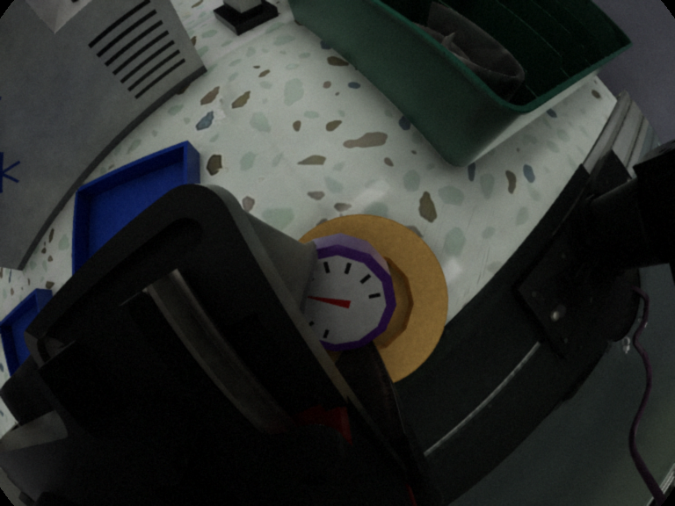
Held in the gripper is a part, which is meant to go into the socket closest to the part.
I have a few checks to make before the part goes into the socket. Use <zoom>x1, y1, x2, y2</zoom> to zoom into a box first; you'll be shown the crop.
<zoom>230, 190, 460, 420</zoom>
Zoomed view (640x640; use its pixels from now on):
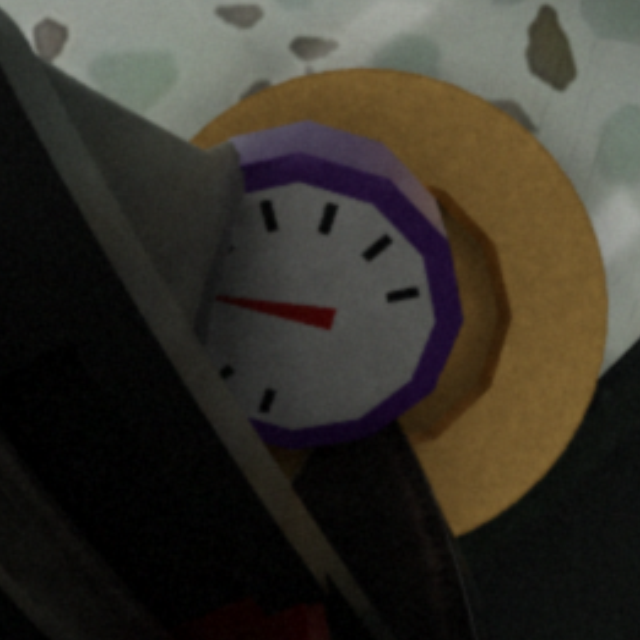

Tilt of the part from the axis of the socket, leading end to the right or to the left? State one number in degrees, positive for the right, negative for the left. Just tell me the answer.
3

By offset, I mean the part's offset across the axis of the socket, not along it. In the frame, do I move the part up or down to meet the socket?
down

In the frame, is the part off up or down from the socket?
up

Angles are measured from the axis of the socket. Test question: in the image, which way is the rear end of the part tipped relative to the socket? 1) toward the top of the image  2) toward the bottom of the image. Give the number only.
2

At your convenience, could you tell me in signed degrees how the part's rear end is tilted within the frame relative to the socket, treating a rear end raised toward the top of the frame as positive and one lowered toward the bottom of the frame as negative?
-25°
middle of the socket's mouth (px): (369, 313)
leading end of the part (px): (303, 261)
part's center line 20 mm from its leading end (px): (295, 315)
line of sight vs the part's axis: 23°
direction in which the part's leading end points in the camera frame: [0.06, -0.28, 0.96]

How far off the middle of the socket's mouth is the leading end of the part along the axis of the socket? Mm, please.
Hard to tell from nearly end-on: probably 7 to 23 mm. A side view would help.
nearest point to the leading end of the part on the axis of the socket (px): (375, 314)
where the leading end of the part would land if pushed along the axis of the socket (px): (303, 265)
